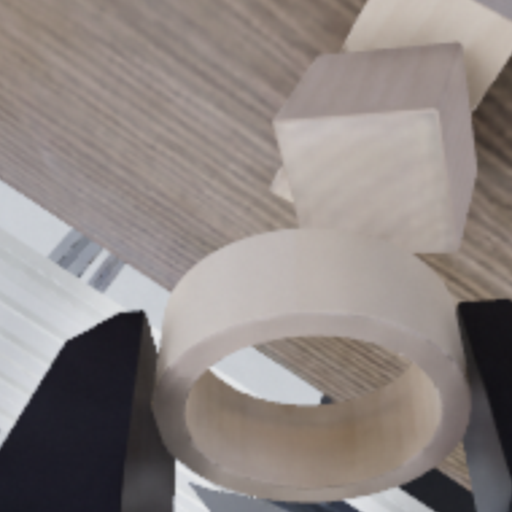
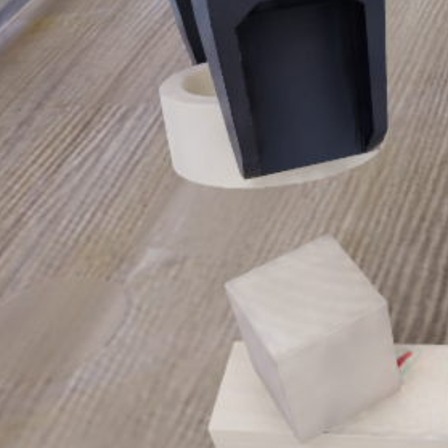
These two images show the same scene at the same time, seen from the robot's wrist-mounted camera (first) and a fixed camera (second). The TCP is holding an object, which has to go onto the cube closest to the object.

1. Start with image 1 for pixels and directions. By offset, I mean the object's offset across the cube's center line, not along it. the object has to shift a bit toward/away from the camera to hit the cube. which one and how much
toward, 2.0 mm

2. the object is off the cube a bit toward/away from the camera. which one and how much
away, 2.0 mm

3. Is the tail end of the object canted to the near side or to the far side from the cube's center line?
far side

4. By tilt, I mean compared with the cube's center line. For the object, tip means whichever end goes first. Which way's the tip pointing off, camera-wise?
Toward the camera.
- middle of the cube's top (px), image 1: (366, 189)
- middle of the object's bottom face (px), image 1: (310, 334)
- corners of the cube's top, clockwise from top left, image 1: (270, 120), (441, 107), (458, 255), (302, 258)
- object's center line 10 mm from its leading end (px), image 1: (312, 390)
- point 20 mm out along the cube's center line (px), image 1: (340, 251)
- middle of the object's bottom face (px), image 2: (278, 150)
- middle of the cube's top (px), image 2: (303, 291)
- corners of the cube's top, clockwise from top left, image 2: (221, 280), (329, 230), (391, 302), (273, 361)
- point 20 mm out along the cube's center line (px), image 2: (286, 224)
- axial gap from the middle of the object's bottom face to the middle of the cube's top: 38.5 mm
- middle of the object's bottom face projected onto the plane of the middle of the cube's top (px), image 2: (312, 288)
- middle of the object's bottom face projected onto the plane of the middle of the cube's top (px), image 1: (365, 199)

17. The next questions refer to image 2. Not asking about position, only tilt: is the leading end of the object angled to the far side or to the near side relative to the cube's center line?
near side

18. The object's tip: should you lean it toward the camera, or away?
away
